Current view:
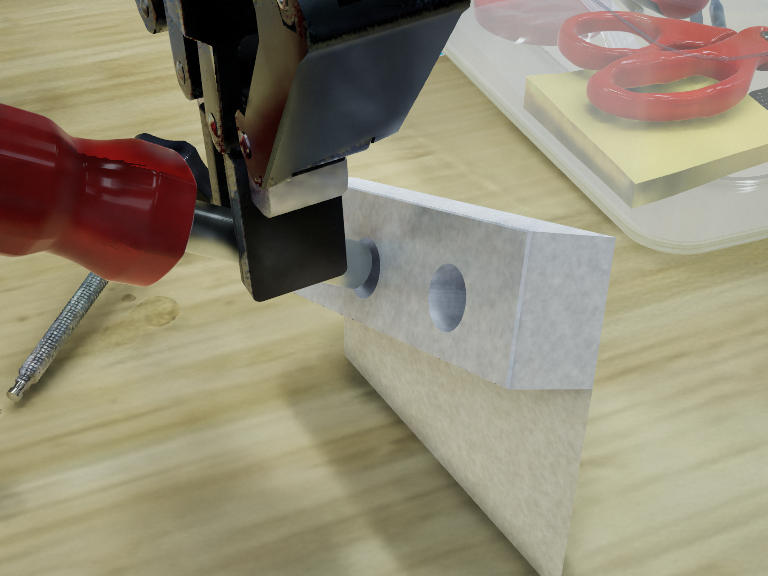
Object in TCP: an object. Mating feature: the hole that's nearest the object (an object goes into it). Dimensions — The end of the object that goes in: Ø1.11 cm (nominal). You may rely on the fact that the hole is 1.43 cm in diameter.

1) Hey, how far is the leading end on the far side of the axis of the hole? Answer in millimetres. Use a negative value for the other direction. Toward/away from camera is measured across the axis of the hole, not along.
-0.7

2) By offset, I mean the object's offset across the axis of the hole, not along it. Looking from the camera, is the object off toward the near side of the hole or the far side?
Near side

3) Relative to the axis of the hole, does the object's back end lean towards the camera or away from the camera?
Towards

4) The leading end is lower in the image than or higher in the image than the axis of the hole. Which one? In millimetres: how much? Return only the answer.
0.4 mm higher

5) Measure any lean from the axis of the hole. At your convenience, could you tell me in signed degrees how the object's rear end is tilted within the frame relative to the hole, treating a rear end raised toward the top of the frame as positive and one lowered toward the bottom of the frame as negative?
+8°

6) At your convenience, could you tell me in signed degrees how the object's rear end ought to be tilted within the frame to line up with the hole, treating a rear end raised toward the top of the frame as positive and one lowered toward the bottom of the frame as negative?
-8°
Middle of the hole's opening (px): [364, 268]
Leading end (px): [358, 265]
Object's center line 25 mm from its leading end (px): [268, 244]
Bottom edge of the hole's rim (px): [363, 298]
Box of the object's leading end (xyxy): [343, 242, 373, 289]
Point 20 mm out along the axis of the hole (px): [287, 264]
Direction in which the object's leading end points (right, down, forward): [0.77, 0.18, 0.61]
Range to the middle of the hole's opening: 27.7 cm
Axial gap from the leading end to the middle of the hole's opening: 2.1 mm
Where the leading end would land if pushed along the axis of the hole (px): [366, 266]
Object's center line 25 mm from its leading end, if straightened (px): [259, 260]
